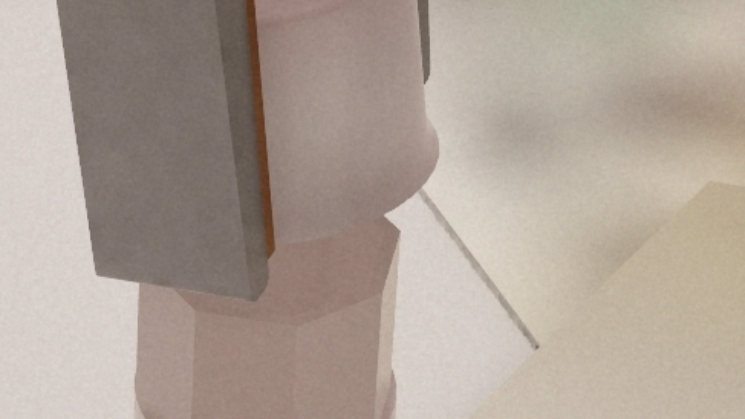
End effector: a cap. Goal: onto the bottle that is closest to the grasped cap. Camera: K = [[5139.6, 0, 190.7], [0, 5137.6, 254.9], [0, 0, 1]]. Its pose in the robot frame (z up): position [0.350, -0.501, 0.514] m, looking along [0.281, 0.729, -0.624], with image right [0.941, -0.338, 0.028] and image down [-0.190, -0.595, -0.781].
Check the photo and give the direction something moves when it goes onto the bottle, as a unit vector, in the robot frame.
[0.00, 0.00, -1.00]
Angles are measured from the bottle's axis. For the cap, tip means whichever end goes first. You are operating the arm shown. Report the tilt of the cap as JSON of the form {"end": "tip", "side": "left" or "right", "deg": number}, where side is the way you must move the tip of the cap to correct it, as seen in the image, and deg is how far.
{"end": "tip", "side": "left", "deg": 7}
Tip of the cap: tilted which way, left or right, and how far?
7° to the right
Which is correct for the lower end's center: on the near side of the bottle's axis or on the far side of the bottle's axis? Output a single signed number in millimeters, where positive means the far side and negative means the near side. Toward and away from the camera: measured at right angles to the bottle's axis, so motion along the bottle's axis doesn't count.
2.2
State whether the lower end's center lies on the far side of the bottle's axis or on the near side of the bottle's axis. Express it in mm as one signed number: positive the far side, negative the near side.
2.2
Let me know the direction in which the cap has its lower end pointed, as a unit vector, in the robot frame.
[0.07, -0.17, -0.98]
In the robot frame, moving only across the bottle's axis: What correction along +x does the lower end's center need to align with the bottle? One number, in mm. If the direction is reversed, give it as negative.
-0.2
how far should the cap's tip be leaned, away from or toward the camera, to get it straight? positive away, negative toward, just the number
+8°
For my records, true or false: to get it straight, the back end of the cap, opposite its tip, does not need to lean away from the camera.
True
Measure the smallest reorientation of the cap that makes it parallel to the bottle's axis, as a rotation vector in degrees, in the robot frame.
[10, 4, 0]
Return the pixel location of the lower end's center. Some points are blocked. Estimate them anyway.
[268, 158]
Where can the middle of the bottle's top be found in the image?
[271, 243]
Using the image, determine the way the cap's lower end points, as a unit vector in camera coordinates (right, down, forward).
[0.09, 0.86, 0.51]
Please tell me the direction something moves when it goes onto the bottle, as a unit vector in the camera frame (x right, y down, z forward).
[-0.03, 0.78, 0.62]
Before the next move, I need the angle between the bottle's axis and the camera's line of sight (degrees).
52
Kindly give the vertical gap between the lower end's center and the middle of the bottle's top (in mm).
8.2
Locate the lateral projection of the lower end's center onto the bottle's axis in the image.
[275, 173]
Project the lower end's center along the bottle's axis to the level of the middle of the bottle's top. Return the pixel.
[264, 228]
